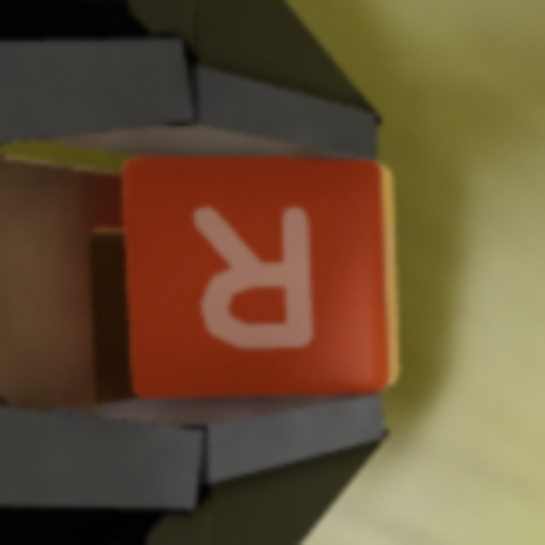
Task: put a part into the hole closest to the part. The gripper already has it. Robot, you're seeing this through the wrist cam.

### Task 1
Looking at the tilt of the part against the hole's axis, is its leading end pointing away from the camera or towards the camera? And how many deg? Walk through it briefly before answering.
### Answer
If it were straight, the part would be seen about 61° from end-on
It's seen about 73° from end-on
Its back end leans 73 - 61 = 12° away from the camera, so its leading end points towards the camera
So: 12 degrees towards
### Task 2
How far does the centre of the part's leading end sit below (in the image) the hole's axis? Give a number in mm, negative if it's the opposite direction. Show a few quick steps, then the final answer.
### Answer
Leading end at (140, 278), hole at (128, 351)
Gap along the axis ≈ 2.9 mm
Pushed straight in, it lands at (118, 279)
Its miss has a component of 72.3 px up in the image
Scale that way ≈ 7.6 px/mm
Offset = 72.3 / 7.6 = 9.5 mm
So: -9.5
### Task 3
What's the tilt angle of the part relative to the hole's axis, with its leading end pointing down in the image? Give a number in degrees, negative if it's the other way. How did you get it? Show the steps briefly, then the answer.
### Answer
Leading end at (140, 278)
30 mm back along its center line: (382, 275)
If it were straight, that would be at (370, 276)
The difference has a component of 2.3 px up in the image
At about 7.49 px/mm, that's 2.3 / 7.49 = 0.3 mm
Its back end leans asin(0.3 / 30) = 1° that way, so its leading end points down in the image
So: 1
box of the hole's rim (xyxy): [88, 226, 164, 482]
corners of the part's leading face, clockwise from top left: (116, 155), (152, 164), (163, 390), (128, 401)
